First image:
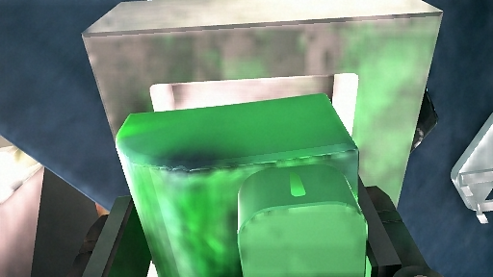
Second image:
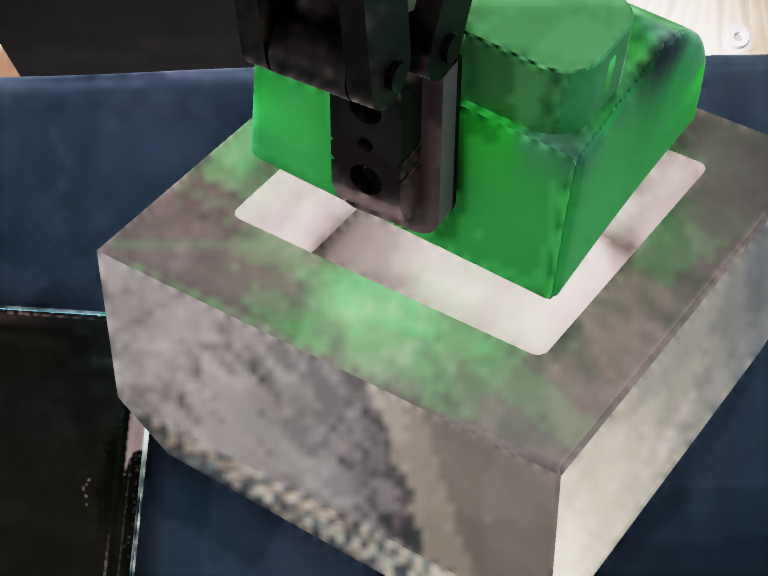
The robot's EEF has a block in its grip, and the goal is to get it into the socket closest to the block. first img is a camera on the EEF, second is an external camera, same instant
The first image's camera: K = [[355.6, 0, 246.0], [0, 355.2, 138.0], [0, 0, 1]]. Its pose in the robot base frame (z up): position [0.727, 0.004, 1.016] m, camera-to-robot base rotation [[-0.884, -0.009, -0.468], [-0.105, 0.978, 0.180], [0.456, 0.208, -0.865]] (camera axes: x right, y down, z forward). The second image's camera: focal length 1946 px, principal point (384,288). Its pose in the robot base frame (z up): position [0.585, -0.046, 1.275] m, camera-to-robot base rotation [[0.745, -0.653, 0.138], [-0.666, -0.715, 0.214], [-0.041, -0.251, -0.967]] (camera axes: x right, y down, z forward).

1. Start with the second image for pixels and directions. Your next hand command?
Tilt the block's back end 5 degrees to the left and 4 degrees away from the viewer, pivoting on its leading end. Twist it 3 degrees clockwise, as seen from its back end. Move the block 7.7 mm toward the viewer. Then push it straight in.
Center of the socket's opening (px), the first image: (257,169)
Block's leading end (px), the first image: (239,191)
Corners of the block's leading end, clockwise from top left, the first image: (127,112), (326,90), (328,254), (172,269)
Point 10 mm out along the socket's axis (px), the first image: (258,187)
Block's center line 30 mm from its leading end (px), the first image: (238,254)
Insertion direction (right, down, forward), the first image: [-0.01, -0.54, 0.84]
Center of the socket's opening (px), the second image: (471,189)
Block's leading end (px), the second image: (475,136)
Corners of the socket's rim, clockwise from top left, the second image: (227,214), (412,48), (709,165), (541,358)
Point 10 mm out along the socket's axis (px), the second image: (472,150)
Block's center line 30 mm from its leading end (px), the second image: (493,17)
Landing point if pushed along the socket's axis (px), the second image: (474,164)
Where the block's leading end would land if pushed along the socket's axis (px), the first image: (239,178)
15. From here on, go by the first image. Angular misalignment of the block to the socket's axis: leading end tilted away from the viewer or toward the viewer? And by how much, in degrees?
Away, 6 degrees
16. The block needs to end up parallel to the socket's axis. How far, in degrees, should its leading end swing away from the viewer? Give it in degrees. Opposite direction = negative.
-6
